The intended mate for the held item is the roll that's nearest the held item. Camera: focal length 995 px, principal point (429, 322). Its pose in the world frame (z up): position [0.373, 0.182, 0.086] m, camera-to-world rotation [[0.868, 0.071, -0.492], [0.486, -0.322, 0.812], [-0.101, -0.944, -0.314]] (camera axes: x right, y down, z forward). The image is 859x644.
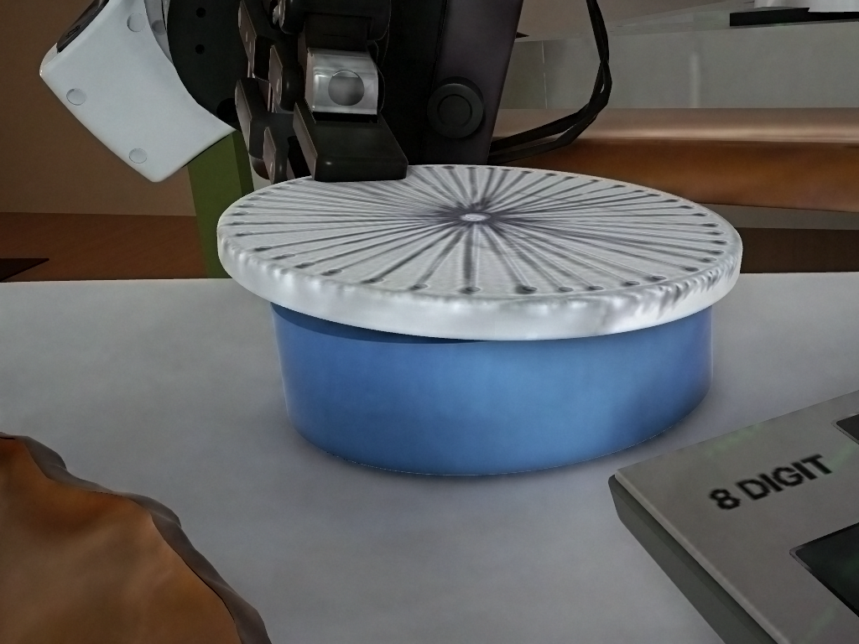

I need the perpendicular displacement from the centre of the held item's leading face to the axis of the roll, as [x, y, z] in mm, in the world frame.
[-5.7, 15.1, 0.0]

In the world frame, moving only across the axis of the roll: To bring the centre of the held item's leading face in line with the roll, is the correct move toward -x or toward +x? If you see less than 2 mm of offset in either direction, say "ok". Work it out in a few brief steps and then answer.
Move to the right ≈ 2.0 mm, along [0.89, 0.47, 0.00]
Move further from the camera ≈ 16.1 mm, along [-0.47, 0.89, 0.00]
x: 2.0 × 0.89 + 16.1 × -0.47 = -5.8 mm
=> -x

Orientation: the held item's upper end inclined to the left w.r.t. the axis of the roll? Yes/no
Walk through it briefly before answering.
Lower end at (476, 252)
10 mm back along its center line: (478, 205)
If it were straight, that would be at (472, 204)
The difference has a component of 6.3 px to the right
At about 4.99 px/mm, that's 6.3 / 4.99 = 1.3 mm
Its upper end leans asin(1.3 / 10) = 7° that way, so its lower end points to the left
=> No

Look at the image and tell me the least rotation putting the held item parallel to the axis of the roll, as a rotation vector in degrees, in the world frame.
[1, -7, 0]

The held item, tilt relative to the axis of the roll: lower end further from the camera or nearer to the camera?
Further

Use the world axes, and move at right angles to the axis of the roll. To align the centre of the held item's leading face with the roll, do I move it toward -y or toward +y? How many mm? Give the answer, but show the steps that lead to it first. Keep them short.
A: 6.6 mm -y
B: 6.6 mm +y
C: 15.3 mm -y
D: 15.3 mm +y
Move to the right ≈ 2.0 mm, along [0.89, 0.47, 0.00]
Move further from the camera ≈ 16.1 mm, along [-0.47, 0.89, 0.00]
y: 2.0 × 0.47 + 16.1 × 0.89 = 15.3 mm
=> D

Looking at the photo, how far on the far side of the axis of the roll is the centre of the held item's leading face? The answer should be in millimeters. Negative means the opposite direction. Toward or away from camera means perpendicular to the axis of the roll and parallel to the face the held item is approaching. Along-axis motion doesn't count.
-16.1

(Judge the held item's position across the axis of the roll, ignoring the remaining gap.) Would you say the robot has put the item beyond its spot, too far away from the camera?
No
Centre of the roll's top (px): (487, 268)
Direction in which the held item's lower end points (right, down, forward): [-0.02, 0.93, 0.35]
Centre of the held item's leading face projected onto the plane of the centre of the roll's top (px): (479, 290)
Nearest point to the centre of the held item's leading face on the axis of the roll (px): (484, 233)
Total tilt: 8°
